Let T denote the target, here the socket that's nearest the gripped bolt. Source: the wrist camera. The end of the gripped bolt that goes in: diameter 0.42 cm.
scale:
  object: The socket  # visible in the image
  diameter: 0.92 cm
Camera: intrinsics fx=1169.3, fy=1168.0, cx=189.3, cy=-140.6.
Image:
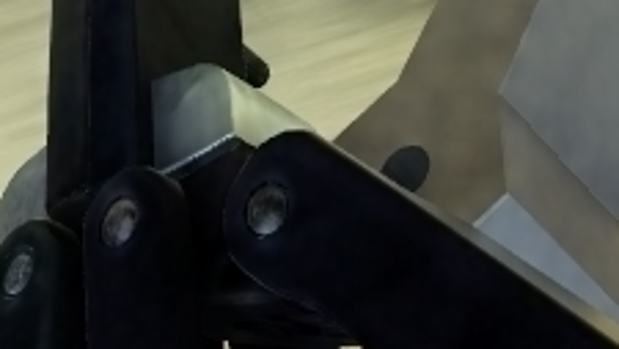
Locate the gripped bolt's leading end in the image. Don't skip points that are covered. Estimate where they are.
x=261, y=79
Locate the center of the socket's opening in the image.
x=403, y=171
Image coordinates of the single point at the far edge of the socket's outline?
x=388, y=157
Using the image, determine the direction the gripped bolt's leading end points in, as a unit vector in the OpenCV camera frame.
[0.67, 0.63, 0.39]
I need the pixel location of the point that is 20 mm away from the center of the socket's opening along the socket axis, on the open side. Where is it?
x=327, y=97
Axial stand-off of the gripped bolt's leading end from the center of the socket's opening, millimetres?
31.3 mm
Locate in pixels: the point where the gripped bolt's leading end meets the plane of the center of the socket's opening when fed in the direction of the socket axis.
x=386, y=197
